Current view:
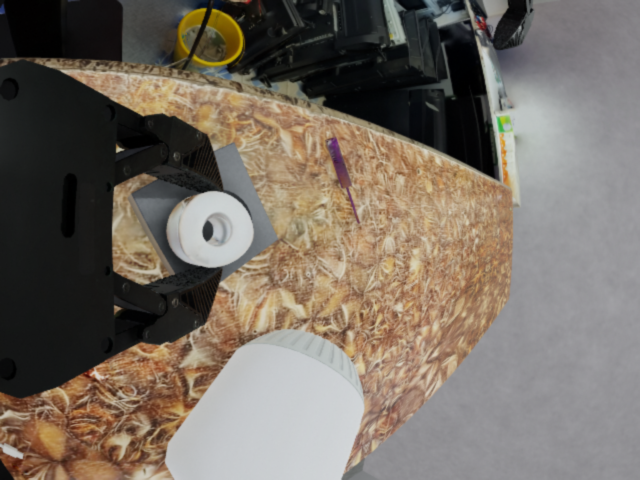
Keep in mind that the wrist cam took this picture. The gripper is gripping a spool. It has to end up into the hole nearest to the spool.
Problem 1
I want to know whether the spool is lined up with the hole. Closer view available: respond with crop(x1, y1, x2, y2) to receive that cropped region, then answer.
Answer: crop(70, 150, 290, 370)
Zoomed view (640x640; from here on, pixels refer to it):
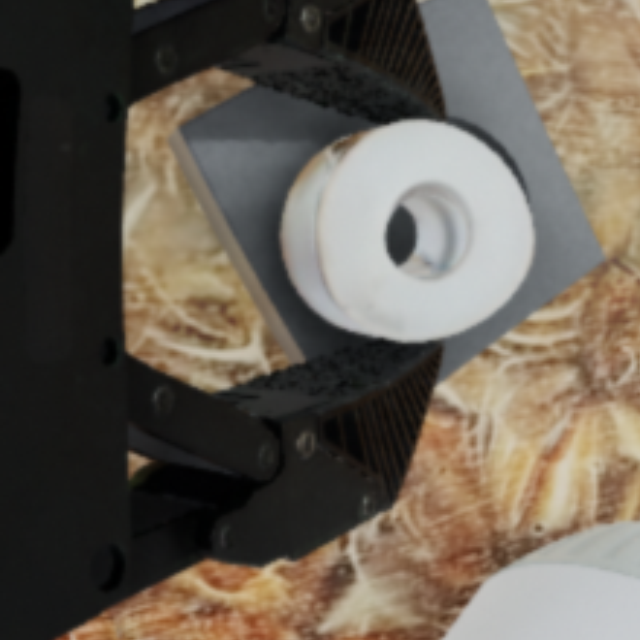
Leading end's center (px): (383, 236)
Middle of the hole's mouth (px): (443, 214)
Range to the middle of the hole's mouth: 23.0 cm
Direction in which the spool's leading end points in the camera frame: [-0.68, -0.03, 0.73]
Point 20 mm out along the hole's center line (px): (476, 213)
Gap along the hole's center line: 4.0 mm
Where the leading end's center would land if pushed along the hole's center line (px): (378, 235)
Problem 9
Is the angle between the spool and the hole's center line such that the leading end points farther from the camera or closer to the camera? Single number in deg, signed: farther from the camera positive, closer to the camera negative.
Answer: 0
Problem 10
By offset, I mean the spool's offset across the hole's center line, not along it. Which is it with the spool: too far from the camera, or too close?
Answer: Too close to the camera, 18.8 mm.
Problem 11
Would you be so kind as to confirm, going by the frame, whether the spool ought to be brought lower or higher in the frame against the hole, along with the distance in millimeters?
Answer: Higher, 5.4 mm
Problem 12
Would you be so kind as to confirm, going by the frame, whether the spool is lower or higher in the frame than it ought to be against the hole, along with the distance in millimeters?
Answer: Lower, 5.4 mm
